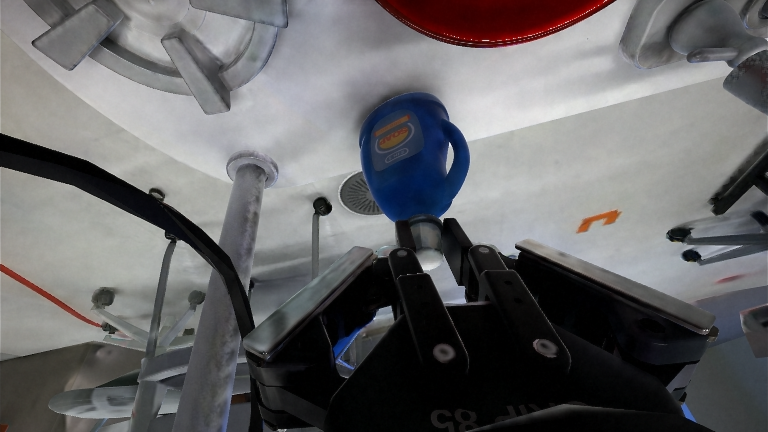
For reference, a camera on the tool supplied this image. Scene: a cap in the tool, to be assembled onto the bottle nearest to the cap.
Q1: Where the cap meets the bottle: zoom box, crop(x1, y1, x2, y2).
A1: crop(360, 200, 460, 300)
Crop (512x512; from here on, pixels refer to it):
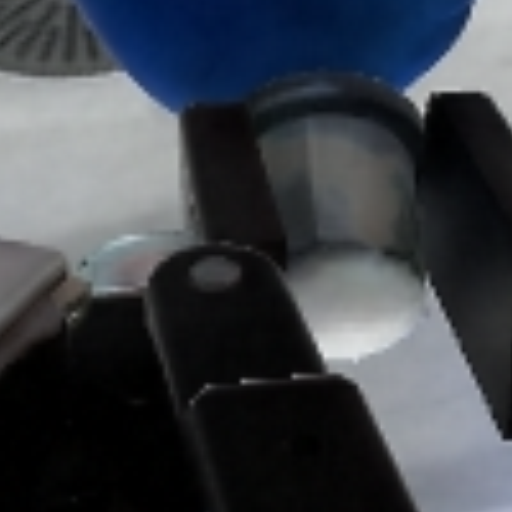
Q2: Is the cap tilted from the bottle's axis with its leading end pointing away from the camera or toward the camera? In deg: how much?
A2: 12° away
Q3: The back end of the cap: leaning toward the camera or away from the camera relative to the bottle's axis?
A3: Toward
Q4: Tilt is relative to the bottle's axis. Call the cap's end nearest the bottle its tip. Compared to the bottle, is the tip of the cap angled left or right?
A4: Right.
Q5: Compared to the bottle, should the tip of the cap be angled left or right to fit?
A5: Left.
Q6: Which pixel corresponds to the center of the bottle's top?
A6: [303, 83]
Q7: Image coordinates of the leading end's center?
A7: [318, 150]
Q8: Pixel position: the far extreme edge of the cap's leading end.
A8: [333, 224]
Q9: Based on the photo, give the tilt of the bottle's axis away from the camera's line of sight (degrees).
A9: 54
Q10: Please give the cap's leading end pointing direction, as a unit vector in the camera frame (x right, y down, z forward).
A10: [0.01, -0.67, 0.75]
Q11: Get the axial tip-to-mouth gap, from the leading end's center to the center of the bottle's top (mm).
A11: 10.4
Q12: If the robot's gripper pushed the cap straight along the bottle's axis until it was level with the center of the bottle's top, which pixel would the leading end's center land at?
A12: [303, 81]
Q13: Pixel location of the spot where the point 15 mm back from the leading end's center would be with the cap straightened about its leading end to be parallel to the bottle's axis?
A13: [343, 259]
